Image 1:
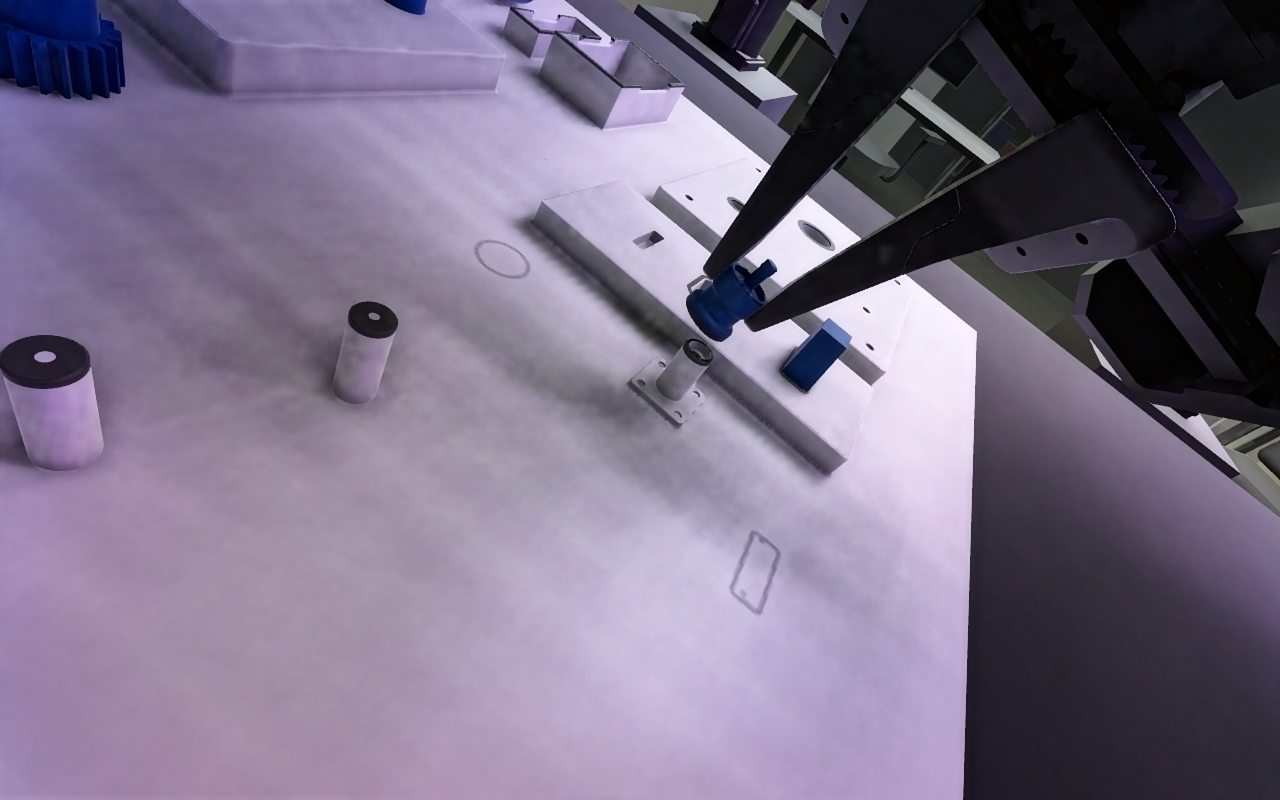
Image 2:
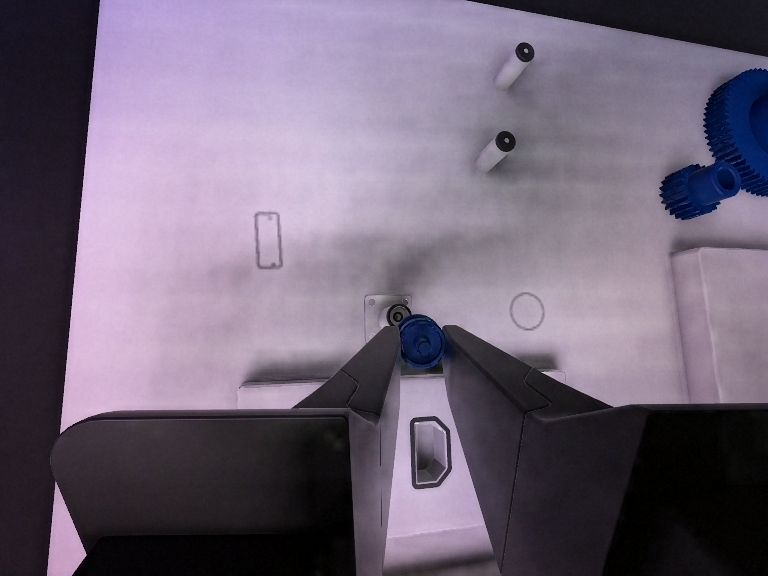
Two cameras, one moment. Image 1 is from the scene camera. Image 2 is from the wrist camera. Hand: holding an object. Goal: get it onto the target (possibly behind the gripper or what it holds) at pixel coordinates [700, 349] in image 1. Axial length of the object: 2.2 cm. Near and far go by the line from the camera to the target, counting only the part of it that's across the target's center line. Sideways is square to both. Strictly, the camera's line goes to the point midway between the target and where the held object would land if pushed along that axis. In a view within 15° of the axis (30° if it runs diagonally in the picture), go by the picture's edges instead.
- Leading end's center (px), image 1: (704, 319)
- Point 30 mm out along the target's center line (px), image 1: (774, 256)
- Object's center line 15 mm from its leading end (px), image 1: (750, 282)
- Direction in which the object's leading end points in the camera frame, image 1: [-0.68, 0.52, 0.51]
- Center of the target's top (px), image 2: (399, 316)
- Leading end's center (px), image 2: (417, 337)
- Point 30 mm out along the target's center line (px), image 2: (431, 308)
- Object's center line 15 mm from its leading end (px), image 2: (422, 344)
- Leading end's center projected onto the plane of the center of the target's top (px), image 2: (413, 337)
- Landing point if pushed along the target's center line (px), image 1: (696, 329)

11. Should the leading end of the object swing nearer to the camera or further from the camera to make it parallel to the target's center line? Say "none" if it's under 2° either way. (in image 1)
Further

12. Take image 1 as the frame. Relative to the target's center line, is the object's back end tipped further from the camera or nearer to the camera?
Further

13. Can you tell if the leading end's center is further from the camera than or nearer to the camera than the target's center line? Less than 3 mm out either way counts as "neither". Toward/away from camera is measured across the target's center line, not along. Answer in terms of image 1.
Further

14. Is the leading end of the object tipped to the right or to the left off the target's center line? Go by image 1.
Left

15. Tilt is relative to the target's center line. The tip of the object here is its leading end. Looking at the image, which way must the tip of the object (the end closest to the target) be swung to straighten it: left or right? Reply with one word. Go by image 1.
right

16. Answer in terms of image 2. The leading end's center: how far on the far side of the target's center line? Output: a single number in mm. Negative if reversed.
3.6

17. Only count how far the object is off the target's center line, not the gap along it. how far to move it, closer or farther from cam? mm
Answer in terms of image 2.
closer, 3.6 mm
